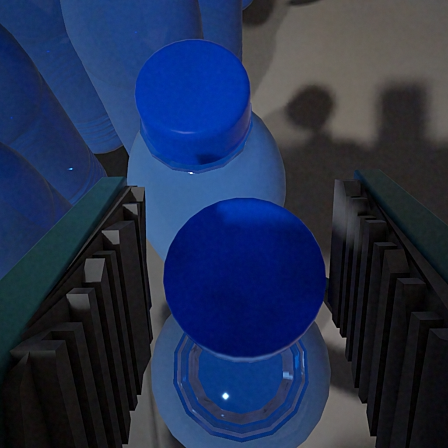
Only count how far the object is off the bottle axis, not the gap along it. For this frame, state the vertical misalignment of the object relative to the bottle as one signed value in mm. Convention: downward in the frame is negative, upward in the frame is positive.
+15.2 mm
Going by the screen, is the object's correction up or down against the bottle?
The correction is down on the screen.
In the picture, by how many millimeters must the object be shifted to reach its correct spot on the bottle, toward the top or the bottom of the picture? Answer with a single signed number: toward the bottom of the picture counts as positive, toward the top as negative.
+15.2 mm
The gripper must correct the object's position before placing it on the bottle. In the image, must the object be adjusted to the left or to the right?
To the left
